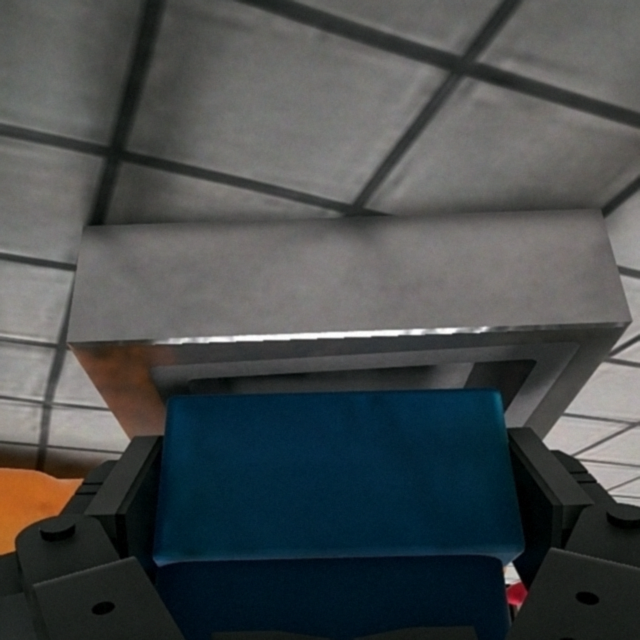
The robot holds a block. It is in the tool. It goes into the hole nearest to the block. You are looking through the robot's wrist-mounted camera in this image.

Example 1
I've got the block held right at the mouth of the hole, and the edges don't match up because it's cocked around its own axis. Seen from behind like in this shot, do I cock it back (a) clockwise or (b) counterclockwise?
b

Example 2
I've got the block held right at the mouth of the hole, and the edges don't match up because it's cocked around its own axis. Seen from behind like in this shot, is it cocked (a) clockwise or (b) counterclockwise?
a

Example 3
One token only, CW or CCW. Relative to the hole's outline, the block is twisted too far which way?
CW

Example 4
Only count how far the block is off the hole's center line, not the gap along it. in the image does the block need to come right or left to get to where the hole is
right

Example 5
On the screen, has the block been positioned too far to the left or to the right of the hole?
It has been positioned too far to the left.

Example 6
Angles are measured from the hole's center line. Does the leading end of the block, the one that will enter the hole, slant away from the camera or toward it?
away
